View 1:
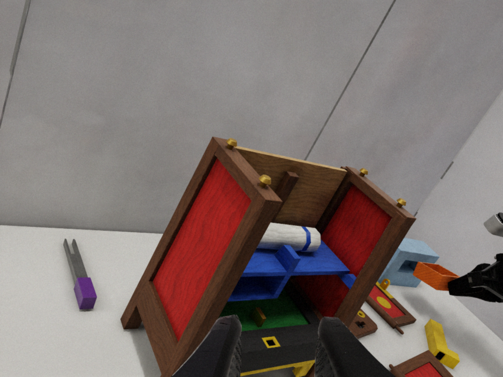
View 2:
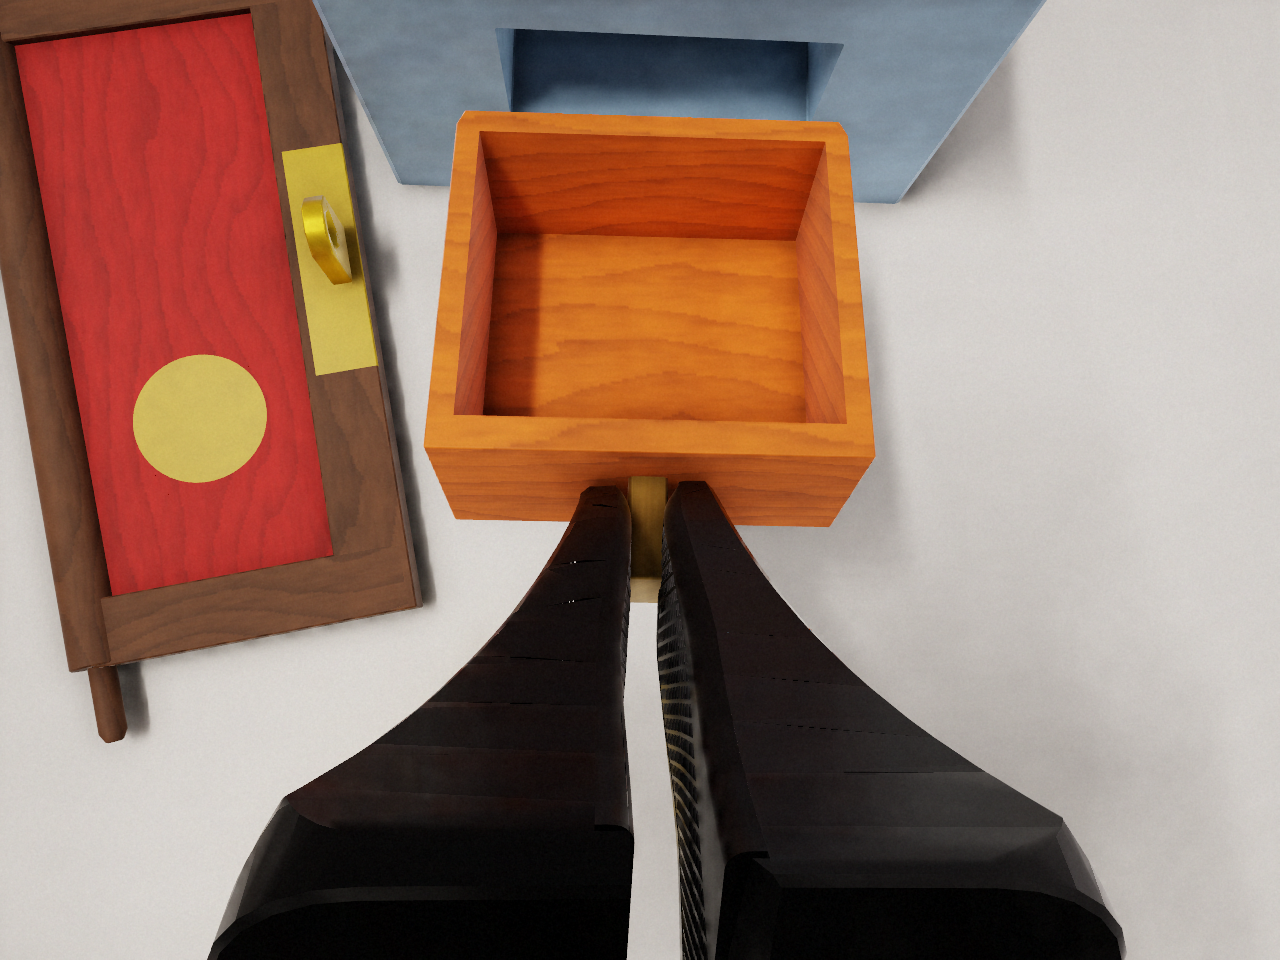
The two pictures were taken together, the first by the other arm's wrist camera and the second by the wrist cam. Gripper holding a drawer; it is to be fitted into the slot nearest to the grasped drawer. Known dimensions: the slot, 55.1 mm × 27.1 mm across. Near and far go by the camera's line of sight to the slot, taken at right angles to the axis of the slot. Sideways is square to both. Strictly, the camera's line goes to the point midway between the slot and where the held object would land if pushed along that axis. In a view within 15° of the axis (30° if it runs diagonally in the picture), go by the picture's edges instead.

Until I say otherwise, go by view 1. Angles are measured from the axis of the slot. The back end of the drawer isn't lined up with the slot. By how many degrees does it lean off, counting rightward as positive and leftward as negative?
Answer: +13°
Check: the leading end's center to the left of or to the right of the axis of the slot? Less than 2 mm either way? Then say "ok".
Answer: right
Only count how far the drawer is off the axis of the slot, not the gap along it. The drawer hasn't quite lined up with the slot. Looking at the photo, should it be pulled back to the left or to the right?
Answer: It should be pulled back to the left.
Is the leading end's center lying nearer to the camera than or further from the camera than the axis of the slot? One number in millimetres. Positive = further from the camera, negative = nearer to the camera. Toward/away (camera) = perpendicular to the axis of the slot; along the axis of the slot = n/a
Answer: -9.5
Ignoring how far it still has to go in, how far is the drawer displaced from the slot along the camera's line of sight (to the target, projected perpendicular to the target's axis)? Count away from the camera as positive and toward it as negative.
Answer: -9.5 mm
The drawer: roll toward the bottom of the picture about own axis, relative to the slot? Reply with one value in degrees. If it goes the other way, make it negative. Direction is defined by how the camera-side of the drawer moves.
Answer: 1
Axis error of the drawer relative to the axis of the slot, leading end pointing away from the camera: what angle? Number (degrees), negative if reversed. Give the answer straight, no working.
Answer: 6
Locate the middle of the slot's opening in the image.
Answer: (411, 267)
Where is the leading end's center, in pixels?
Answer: (424, 269)
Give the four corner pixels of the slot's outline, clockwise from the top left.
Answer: (405, 259), (425, 262), (416, 274), (396, 271)
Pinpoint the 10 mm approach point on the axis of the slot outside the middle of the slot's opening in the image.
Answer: (414, 271)
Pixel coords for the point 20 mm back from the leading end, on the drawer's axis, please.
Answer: (434, 274)
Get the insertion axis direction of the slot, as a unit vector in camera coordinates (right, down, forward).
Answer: [-0.36, -0.53, 0.77]
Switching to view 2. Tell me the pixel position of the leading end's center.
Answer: (649, 172)
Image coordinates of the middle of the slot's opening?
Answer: (665, 82)
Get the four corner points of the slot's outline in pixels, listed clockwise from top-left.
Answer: (494, 27), (844, 43), (808, 128), (510, 115)
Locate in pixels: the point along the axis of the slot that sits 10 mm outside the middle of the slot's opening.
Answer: (664, 137)
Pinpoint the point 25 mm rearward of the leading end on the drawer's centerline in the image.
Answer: (648, 317)
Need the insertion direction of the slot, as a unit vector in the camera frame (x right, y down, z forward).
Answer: [0.02, -0.99, 0.14]
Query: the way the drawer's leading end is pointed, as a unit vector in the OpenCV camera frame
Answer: [0.01, -0.93, 0.37]
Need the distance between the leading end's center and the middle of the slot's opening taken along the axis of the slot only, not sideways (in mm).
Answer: 24.6
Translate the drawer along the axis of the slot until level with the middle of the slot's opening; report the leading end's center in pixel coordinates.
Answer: (653, 20)
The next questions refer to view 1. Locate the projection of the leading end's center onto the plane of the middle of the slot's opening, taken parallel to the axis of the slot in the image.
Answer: (415, 259)
